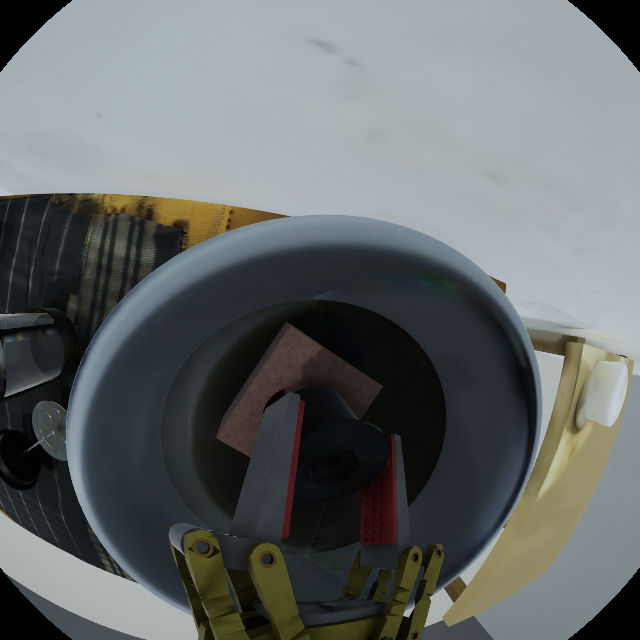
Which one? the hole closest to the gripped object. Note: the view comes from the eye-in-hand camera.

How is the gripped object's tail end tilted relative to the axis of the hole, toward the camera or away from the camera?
Away

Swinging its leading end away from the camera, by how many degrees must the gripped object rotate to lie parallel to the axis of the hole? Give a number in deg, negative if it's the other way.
15

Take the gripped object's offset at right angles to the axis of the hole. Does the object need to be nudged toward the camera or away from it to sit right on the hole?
Away from it

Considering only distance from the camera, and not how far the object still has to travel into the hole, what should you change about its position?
Move it farther from the camera
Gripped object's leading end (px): (313, 411)
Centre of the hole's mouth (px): (297, 419)
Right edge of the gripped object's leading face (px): (342, 400)
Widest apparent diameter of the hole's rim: 71 px
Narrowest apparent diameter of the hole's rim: 64 px
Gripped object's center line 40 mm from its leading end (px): (332, 460)
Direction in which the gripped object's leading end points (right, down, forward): [-0.24, -0.30, 0.92]
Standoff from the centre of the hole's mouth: 7.0 mm
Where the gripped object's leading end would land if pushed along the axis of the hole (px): (310, 407)
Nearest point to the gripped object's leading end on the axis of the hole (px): (299, 423)
